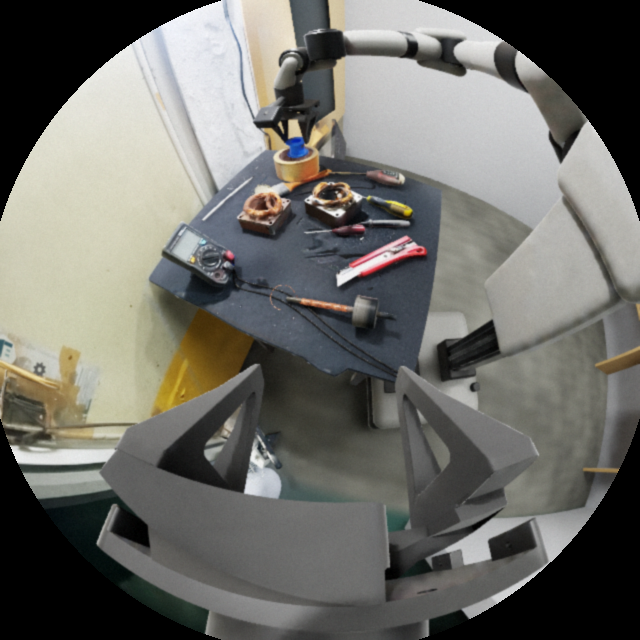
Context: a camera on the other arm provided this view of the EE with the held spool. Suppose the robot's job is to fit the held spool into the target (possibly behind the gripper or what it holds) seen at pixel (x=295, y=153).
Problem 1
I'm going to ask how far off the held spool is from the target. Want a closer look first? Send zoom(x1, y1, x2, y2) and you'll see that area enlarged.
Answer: zoom(250, 100, 350, 200)
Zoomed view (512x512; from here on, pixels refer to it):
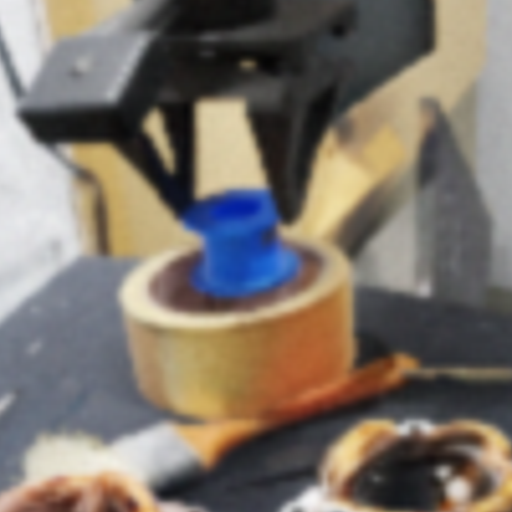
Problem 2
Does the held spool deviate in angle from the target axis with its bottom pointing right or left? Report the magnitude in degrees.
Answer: 1° right
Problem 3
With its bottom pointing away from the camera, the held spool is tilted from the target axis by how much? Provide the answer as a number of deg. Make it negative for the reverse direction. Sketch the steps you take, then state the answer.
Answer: If it were straight, the held spool would be seen about 63° from end-on
It's seen about 63° from end-on
Its top leans 63 - 63 = 0°
Answer: 0
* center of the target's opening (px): (233, 275)
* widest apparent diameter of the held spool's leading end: 110 px
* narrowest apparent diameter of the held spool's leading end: 46 px
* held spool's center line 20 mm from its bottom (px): (240, 235)
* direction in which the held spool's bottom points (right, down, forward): [0.06, 0.36, 0.93]
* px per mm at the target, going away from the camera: 0.9
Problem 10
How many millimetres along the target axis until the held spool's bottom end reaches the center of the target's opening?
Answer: Can't tell exactly from this far: roughly 0 to 43 mm. A closer look would settle it.
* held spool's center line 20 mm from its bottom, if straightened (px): (240, 235)
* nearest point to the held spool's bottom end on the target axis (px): (233, 273)
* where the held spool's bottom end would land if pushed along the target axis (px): (245, 273)
